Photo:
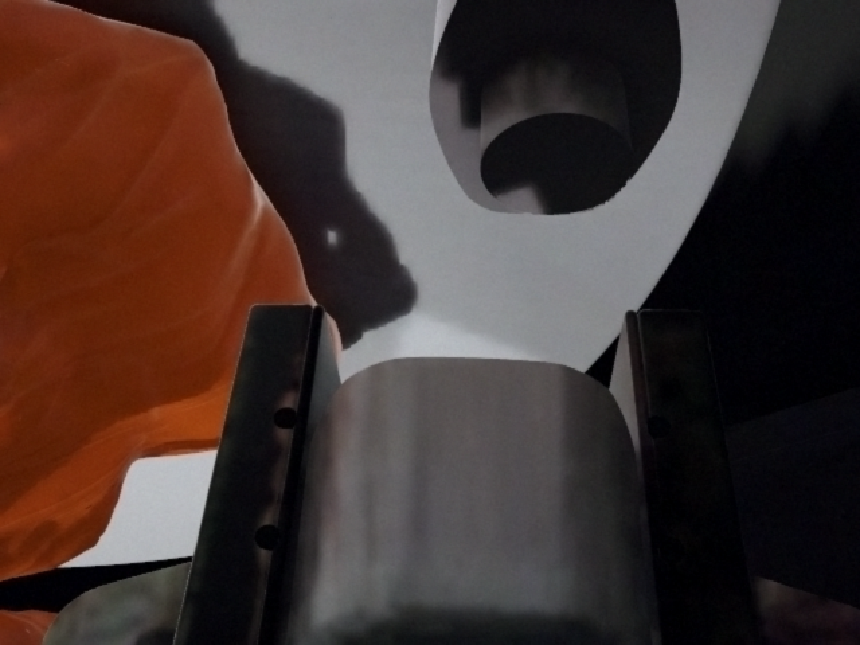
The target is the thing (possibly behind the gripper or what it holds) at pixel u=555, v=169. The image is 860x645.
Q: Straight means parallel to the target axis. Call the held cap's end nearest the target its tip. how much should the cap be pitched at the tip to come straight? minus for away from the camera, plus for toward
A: +5°
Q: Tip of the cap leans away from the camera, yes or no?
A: Yes
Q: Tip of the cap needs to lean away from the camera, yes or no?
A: No
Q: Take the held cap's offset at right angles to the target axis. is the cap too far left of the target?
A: yes
